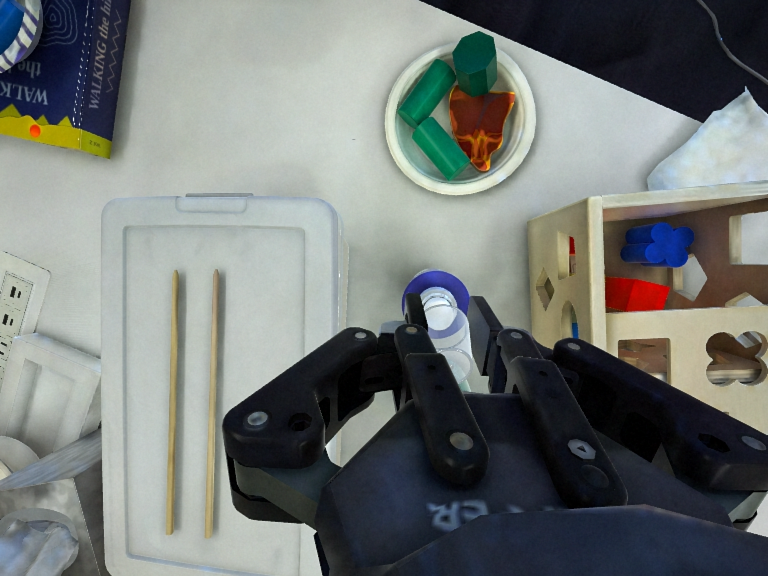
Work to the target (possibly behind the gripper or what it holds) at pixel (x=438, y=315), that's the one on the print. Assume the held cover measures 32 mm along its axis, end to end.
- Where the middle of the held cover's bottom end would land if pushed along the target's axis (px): [438, 316]
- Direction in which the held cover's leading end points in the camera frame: [0.04, -0.42, 0.91]
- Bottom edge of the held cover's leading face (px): [440, 349]
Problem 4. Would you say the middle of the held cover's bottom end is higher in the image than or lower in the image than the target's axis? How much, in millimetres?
0 mm
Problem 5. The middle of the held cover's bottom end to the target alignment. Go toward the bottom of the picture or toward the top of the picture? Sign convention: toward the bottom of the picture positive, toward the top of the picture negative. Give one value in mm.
0
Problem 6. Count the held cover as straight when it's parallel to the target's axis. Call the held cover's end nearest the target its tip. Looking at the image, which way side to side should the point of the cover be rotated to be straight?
Right
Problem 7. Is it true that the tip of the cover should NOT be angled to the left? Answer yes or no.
yes
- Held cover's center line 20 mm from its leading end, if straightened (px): [444, 335]
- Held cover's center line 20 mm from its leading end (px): [446, 351]
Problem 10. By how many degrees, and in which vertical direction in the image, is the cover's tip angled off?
20° up
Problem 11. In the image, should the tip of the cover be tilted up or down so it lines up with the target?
down
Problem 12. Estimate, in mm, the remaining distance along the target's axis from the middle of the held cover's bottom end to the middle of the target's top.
Unclear from nearly end-on: roughly 30 to 52 mm. A side view would help.
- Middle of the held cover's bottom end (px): [441, 327]
